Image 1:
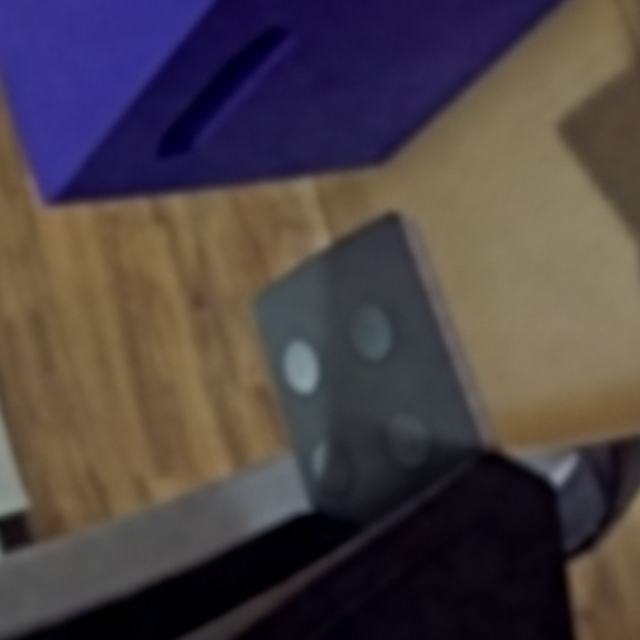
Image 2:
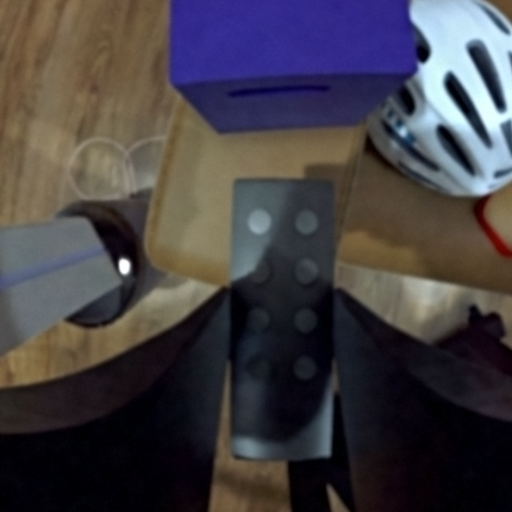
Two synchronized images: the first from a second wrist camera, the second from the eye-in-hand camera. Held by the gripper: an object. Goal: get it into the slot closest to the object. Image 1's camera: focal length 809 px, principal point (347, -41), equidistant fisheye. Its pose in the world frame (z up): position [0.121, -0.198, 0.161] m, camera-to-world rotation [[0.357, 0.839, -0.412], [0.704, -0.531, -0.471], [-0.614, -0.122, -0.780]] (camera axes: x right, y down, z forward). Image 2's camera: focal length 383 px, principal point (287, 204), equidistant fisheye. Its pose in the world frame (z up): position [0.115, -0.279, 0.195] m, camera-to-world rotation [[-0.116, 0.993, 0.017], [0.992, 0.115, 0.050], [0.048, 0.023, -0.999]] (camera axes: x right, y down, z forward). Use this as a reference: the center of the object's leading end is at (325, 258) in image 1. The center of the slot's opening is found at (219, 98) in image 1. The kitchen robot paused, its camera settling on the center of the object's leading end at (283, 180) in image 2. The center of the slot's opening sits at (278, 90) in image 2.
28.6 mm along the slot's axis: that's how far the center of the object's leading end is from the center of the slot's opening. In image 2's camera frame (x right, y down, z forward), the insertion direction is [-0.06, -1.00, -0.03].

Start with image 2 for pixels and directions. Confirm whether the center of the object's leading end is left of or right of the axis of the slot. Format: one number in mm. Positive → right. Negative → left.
-0.2
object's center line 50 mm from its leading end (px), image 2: (281, 338)
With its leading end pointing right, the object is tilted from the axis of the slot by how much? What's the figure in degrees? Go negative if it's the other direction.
4
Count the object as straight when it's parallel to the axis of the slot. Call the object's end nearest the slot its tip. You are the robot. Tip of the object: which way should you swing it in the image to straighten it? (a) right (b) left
b
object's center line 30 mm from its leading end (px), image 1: (390, 458)
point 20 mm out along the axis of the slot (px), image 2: (282, 152)
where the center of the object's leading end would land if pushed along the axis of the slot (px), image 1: (238, 98)
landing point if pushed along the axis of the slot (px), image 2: (278, 94)
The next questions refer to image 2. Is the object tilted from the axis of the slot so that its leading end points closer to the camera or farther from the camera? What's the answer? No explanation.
farther
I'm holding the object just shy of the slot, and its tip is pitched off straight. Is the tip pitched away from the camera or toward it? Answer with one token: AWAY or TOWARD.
AWAY
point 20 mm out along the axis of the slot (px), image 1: (277, 211)
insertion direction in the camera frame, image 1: [-0.48, -0.73, 0.49]
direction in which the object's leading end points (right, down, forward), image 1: [-0.29, -0.74, 0.60]
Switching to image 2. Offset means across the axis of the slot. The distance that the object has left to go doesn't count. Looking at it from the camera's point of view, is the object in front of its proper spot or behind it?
behind
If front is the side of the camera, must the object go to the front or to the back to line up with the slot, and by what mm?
To the front, 4.2 mm.
